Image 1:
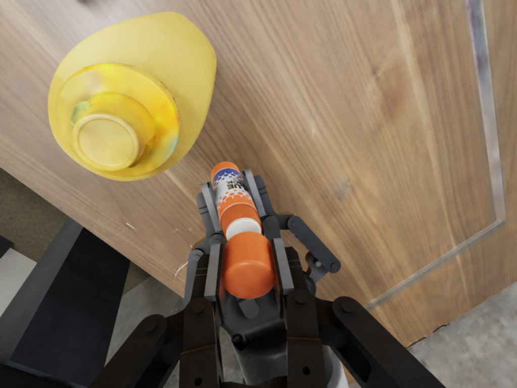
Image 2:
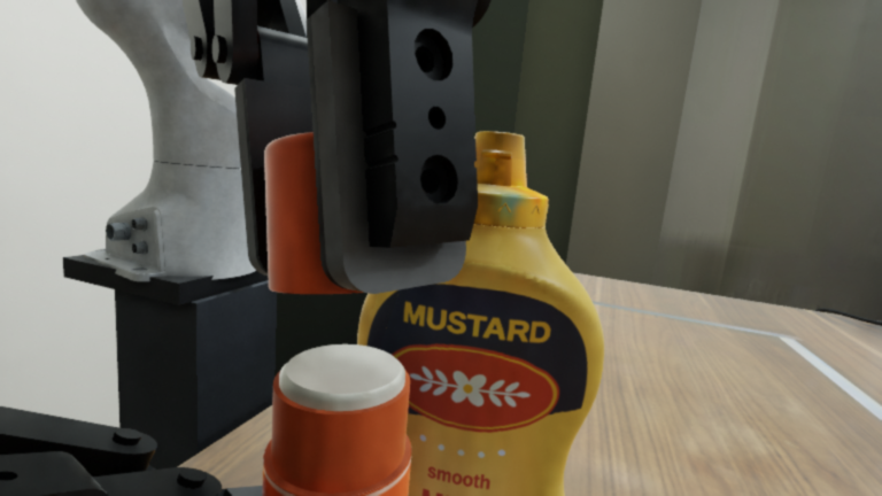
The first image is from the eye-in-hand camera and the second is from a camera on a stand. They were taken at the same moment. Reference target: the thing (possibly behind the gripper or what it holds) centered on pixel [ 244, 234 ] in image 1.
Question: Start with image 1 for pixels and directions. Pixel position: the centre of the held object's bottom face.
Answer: (248, 249)
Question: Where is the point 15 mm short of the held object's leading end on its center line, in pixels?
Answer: (248, 268)
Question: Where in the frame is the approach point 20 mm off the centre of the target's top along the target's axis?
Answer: (251, 255)
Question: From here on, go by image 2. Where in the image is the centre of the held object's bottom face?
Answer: (349, 284)
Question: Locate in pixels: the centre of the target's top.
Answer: (344, 365)
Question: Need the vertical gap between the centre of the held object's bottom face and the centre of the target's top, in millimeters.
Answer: 15
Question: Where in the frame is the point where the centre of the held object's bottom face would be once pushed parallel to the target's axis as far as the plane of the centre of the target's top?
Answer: (345, 363)
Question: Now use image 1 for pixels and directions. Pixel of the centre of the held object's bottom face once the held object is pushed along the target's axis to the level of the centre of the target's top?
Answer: (243, 234)
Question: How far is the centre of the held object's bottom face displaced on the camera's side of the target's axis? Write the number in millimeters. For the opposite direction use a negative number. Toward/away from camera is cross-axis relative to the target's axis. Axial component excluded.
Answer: 1
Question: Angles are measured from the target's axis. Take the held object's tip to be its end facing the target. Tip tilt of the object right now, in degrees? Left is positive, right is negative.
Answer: -10°
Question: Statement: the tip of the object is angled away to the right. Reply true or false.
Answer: true
